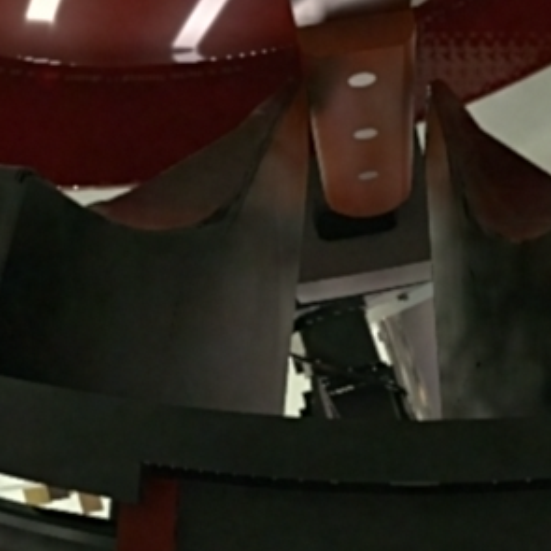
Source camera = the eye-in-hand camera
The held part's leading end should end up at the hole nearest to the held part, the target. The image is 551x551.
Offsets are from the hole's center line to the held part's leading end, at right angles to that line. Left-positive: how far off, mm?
-4.7 mm
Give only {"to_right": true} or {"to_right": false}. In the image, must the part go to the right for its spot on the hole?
{"to_right": false}
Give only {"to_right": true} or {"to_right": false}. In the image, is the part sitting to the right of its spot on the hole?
{"to_right": true}
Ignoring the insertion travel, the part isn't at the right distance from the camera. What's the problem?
It's too far from the camera.
